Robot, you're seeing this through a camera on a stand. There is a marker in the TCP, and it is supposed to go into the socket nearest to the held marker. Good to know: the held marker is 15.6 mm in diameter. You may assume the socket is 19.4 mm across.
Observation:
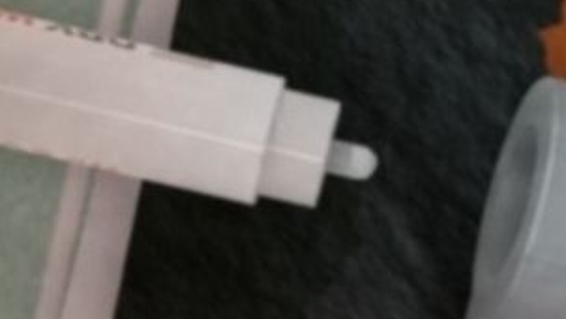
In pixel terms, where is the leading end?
x=375, y=166
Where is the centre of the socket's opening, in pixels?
x=512, y=199
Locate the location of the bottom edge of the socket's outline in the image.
x=492, y=276
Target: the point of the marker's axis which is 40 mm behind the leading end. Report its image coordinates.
x=51, y=89
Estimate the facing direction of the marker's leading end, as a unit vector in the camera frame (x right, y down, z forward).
[0.97, 0.23, 0.06]
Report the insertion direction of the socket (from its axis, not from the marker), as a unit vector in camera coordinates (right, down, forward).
[0.94, 0.26, 0.21]
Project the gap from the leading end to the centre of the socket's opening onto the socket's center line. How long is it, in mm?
17.5 mm
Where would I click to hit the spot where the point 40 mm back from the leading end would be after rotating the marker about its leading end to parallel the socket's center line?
x=50, y=80
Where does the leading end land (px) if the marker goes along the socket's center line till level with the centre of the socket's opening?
x=512, y=201
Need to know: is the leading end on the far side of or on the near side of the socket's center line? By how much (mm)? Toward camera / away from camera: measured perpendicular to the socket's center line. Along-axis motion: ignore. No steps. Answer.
Near side, 0.2 mm
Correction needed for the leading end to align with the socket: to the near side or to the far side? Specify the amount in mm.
Far side, 0.2 mm
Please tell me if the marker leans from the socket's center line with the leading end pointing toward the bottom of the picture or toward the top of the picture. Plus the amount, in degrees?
Up, 1 deg
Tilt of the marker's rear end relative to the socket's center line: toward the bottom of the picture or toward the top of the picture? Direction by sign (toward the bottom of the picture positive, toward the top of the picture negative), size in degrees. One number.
1
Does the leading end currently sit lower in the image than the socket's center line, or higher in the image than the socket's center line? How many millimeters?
Lower, 0.3 mm
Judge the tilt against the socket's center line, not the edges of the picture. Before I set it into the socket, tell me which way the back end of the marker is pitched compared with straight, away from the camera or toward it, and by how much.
Away from the camera by 9°
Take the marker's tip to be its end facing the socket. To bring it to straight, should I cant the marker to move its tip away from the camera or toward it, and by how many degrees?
Tip away from the camera, 9°
